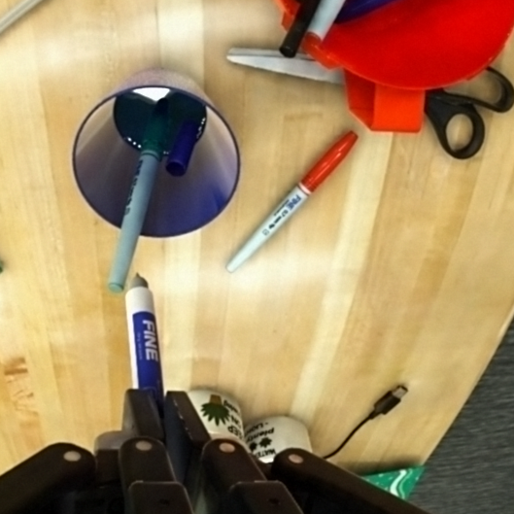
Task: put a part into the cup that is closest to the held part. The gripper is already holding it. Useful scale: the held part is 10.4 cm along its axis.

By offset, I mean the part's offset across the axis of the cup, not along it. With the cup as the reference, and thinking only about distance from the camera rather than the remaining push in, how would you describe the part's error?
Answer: Further from the camera than the target
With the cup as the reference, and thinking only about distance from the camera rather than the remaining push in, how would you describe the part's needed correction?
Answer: Closer to the camera
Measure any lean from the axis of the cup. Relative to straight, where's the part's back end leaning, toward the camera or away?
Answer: It's leaning away from the camera.
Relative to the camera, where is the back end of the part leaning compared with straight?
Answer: Away from the camera
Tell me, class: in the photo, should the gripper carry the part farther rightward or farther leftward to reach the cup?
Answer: It should carry it farther rightward.
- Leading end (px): [137, 272]
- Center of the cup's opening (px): [155, 166]
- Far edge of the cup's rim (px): [148, 235]
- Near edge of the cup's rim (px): [162, 88]
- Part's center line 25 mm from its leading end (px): [141, 314]
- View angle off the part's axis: 42 degrees
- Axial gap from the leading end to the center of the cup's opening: 45 mm
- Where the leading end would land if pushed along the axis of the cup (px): [143, 223]
